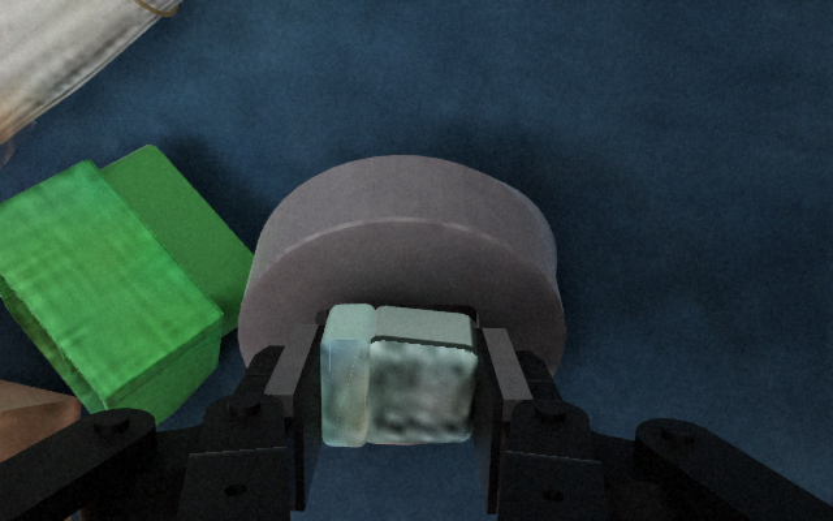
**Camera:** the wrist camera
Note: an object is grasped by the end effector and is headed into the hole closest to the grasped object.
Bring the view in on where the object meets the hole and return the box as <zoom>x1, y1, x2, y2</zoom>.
<zoom>230, 171, 580, 521</zoom>
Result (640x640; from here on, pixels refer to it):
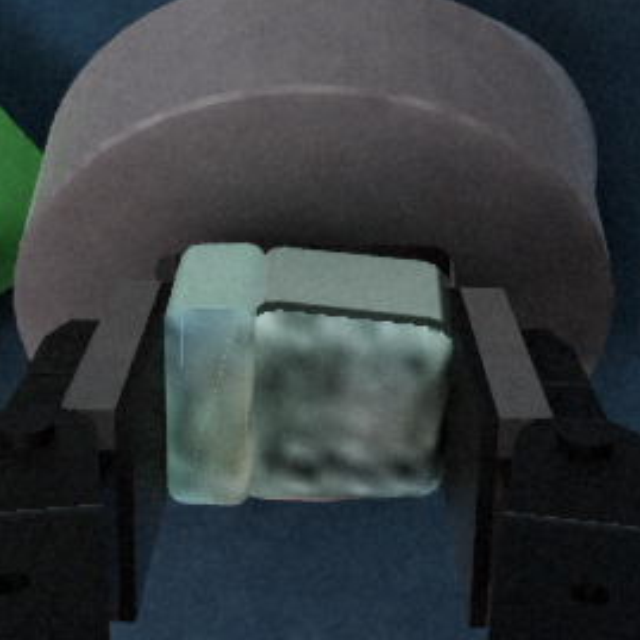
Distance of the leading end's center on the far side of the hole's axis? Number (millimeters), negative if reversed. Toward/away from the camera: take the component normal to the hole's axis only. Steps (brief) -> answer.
Leading end at (311, 334), hole at (313, 326)
Gap along the axis ≈ 6.8 mm
Pushed straight in, it lands at (312, 294)
Its miss has a component of 31.1 px toward the camera
Scale that way ≈ 5.31 px/mm
Offset = 31.1 / 5.31 = 5.9 mm
Answer: -5.9
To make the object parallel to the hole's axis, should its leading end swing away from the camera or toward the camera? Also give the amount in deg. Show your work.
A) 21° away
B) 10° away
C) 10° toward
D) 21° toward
If it were straight, the object would be seen about 47° from end-on
It's seen about 26° from end-on
Its rear end leans 47 - 26 = 21° toward the camera, so its leading end points away from the camera
Answer: D
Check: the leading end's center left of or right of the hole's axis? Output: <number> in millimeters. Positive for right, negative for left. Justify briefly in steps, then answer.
Leading end at (311, 334), hole at (313, 326)
Gap along the axis ≈ 6.8 mm
Pushed straight in, it lands at (312, 294)
Its miss has a component of 1.8 px left
Scale that way ≈ 7.67 px/mm
Offset = 1.8 / 7.67 = 0.2 mm
Answer: -0.2
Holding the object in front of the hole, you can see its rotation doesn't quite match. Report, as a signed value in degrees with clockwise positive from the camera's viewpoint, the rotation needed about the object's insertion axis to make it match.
-8 degrees
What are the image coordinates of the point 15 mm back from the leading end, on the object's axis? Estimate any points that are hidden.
(310, 392)
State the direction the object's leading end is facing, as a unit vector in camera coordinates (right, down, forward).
[-0.01, -0.32, 0.95]
